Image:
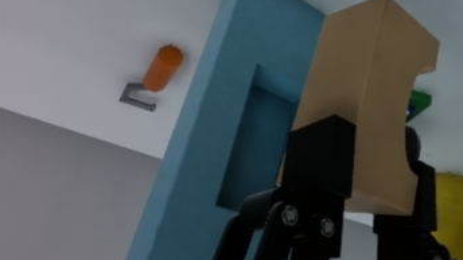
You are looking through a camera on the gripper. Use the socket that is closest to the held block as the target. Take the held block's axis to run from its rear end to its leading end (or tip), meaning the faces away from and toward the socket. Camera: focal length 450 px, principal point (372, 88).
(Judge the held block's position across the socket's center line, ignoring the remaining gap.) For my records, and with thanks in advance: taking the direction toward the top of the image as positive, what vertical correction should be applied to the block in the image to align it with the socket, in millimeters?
-1.4 mm
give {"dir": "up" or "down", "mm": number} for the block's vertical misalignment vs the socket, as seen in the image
{"dir": "up", "mm": 1.4}
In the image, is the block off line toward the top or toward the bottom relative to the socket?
Toward the top
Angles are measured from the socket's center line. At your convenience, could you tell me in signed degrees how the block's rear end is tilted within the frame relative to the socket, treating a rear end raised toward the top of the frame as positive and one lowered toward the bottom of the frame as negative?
-9°
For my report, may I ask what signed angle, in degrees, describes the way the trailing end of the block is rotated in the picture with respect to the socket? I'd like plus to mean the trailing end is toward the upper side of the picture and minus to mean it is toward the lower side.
-9°
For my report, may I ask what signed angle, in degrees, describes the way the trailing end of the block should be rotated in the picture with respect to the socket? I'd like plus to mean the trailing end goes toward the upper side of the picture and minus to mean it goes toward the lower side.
+9°
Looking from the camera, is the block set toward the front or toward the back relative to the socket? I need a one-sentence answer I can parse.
It is set toward the front.
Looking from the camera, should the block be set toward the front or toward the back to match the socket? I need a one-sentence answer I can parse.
It should be set toward the back.
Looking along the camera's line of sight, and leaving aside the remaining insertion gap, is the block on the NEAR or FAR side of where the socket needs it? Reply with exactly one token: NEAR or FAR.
NEAR
